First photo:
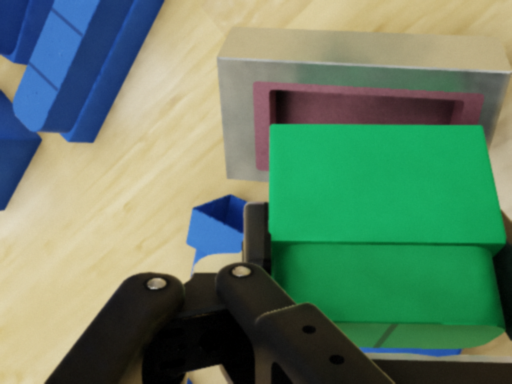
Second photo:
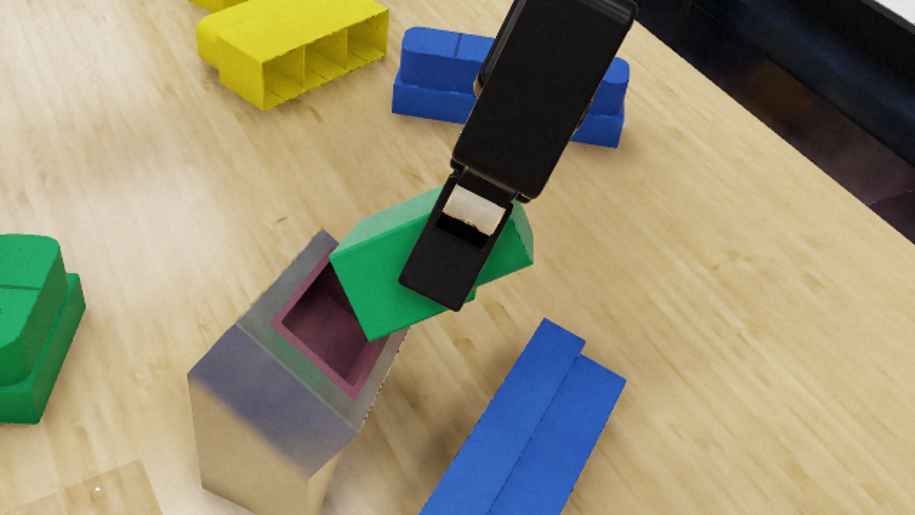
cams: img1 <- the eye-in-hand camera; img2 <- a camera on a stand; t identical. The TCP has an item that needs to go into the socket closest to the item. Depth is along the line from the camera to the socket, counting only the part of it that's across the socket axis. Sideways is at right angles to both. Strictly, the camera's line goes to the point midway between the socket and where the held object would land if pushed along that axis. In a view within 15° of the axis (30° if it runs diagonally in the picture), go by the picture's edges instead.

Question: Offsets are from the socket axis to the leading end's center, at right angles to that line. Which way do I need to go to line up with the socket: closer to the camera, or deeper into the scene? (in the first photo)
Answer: Deeper into the scene.

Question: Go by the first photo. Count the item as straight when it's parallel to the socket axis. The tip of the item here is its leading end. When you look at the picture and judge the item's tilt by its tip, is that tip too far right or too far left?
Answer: The tip is too far left.

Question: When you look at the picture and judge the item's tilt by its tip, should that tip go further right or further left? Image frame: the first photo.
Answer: The tip should go further right.

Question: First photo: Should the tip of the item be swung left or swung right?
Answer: It should be swung right.

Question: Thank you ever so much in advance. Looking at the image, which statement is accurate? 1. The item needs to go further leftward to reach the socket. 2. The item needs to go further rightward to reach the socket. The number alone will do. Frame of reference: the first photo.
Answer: 1

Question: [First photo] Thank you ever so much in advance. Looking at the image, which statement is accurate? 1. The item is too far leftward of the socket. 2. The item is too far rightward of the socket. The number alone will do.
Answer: 2

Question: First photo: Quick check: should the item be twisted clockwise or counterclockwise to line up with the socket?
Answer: counterclockwise

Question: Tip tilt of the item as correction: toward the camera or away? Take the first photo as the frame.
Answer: As correction, the tip should be tilted 23° away from the camera.
